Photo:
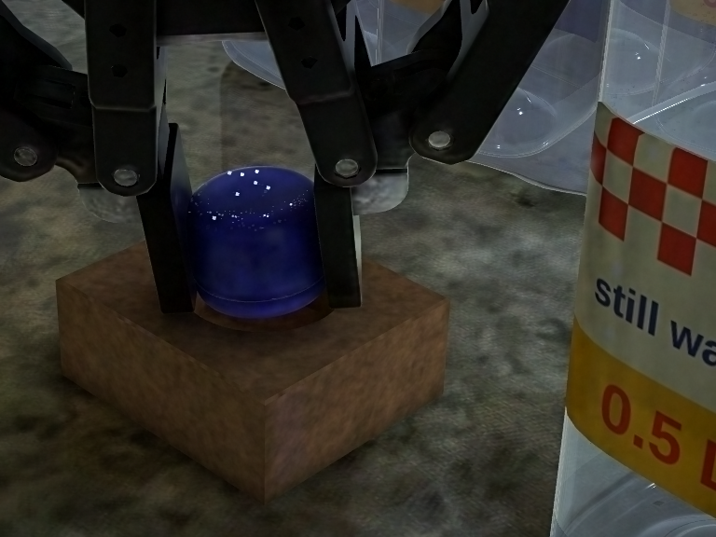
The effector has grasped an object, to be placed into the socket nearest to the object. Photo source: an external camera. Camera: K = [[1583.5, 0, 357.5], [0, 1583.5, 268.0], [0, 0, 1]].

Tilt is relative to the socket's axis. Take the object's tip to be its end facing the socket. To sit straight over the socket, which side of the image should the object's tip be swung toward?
Left

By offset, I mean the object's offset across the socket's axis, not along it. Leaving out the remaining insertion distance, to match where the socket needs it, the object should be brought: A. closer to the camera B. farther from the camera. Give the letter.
B

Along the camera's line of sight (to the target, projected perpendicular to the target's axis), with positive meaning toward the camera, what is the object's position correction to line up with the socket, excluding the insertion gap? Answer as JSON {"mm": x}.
{"mm": -6.8}

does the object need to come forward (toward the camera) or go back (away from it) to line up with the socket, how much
back, 6.8 mm
